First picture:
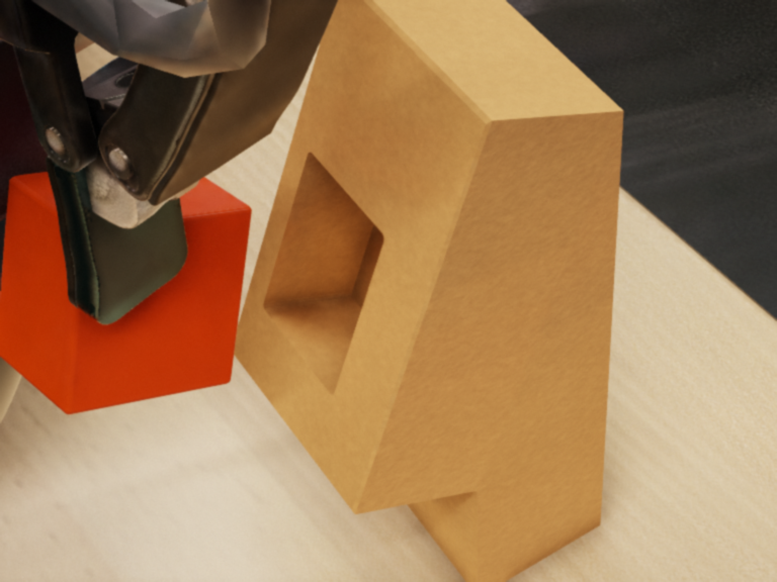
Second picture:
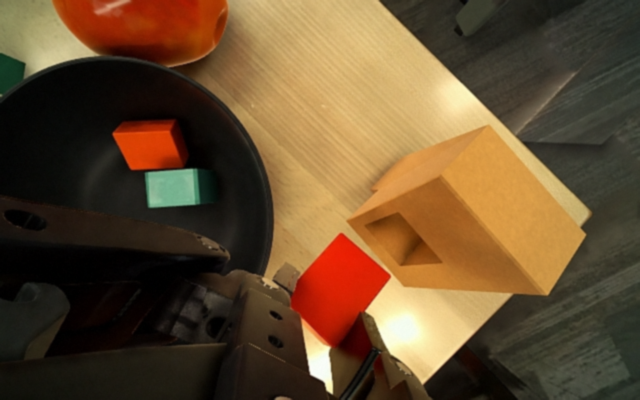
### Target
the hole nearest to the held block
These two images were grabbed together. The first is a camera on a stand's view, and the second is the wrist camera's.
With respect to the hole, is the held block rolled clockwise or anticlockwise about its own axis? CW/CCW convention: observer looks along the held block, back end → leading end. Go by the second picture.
anticlockwise
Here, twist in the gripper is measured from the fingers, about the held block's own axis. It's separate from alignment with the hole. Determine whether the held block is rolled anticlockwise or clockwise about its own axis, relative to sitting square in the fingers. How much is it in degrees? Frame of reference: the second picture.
anticlockwise, 7.3°
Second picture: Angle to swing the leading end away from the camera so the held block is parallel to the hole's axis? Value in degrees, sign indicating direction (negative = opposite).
0.7
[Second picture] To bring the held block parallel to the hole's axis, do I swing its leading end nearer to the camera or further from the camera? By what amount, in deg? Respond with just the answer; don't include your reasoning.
further, 0.7°
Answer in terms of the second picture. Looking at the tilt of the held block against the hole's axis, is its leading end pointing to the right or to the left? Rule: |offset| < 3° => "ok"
left
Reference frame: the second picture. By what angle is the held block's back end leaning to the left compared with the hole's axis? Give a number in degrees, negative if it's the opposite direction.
-3.7
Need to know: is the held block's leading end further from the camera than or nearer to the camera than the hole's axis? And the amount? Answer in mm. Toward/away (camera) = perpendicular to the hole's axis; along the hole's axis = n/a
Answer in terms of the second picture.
0 mm
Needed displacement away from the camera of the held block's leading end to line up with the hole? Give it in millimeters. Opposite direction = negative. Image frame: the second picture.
0
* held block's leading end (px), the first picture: (203, 269)
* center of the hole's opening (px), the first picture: (320, 273)
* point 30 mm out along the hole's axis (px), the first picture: (186, 289)
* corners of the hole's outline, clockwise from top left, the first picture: (308, 149), (385, 236), (332, 397), (262, 307)
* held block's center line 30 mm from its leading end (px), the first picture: (66, 290)
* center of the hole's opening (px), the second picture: (399, 242)
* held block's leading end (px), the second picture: (357, 261)
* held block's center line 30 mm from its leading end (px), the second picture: (314, 312)
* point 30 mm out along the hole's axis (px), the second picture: (357, 286)
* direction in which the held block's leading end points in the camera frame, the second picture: [0.66, -0.67, 0.35]
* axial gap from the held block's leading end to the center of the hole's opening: 22 mm
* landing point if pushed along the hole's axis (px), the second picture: (387, 230)
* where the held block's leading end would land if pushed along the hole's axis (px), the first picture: (300, 258)
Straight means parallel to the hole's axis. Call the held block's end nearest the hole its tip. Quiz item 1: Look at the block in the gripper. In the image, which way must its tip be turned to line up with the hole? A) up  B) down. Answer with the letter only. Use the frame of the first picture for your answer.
B
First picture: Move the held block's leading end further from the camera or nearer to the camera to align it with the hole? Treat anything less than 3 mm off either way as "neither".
nearer
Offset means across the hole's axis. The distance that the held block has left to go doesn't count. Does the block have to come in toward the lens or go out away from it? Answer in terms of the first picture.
in
